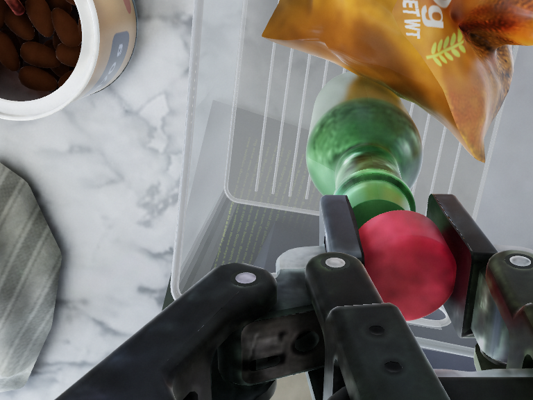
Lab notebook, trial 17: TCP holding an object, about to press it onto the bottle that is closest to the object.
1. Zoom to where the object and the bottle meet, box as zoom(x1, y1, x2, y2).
zoom(320, 160, 480, 320)
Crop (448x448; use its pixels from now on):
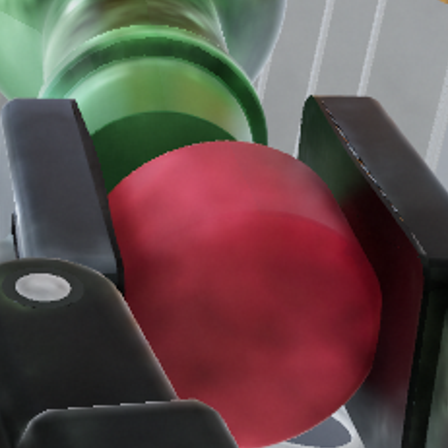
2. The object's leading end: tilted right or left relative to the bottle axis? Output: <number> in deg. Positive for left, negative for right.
5
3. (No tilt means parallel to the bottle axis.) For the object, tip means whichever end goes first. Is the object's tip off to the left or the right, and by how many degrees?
The left, 5°
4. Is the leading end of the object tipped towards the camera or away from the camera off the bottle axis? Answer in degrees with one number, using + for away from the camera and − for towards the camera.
-9
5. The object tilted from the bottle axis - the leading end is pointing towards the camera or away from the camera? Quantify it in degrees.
9° towards
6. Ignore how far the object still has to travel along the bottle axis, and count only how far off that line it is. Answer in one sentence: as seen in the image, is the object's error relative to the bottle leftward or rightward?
Its error is rightward.
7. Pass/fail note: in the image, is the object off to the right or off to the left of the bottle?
Off to the right
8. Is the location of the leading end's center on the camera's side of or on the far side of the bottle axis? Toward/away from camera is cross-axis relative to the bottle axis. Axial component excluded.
Camera's side
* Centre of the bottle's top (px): (158, 211)
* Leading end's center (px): (211, 257)
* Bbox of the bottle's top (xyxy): [52, 111, 267, 308]
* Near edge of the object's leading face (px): (191, 141)
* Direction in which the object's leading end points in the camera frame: [-0.02, -0.44, 0.90]
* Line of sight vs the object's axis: 33°
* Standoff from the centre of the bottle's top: 0.0159 m
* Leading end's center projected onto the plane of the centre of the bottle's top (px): (196, 192)
